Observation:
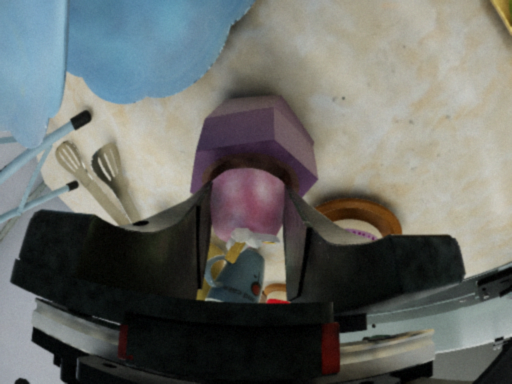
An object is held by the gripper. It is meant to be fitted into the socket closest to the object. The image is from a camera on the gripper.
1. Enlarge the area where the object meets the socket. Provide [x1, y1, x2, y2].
[130, 70, 330, 270]
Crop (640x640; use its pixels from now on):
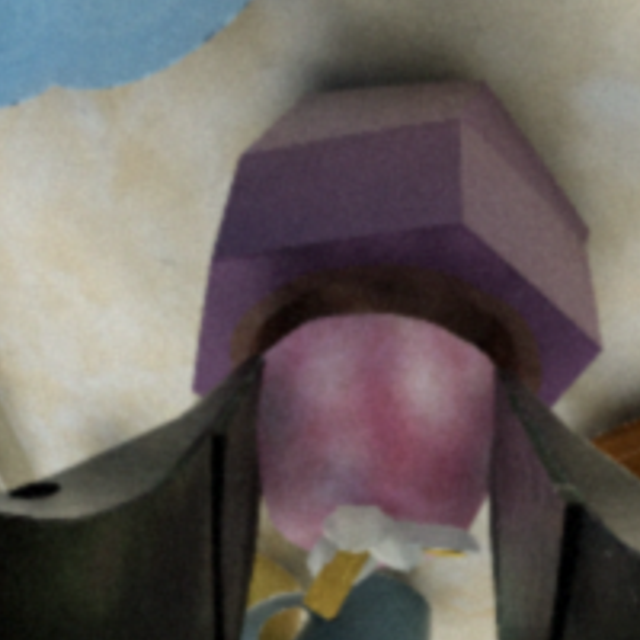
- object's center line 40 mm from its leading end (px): (366,568)
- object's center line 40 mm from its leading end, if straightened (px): (367,572)
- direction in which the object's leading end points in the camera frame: [0.04, -0.80, 0.60]
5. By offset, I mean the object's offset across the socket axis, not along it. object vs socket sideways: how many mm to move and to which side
1.1 mm, right
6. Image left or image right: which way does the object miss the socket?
Image left
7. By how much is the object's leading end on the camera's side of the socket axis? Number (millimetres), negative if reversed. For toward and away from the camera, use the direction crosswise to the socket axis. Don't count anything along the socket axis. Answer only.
0.4
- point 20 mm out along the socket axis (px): (380,453)
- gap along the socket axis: 5.9 mm
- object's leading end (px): (378,394)
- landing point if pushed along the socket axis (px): (379,372)
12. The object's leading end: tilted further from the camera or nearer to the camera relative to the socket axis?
further
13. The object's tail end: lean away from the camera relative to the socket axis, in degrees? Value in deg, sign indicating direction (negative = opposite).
-3
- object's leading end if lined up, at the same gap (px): (383,396)
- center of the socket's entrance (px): (384,373)
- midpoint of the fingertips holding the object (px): (379,353)
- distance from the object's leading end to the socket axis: 1.1 mm
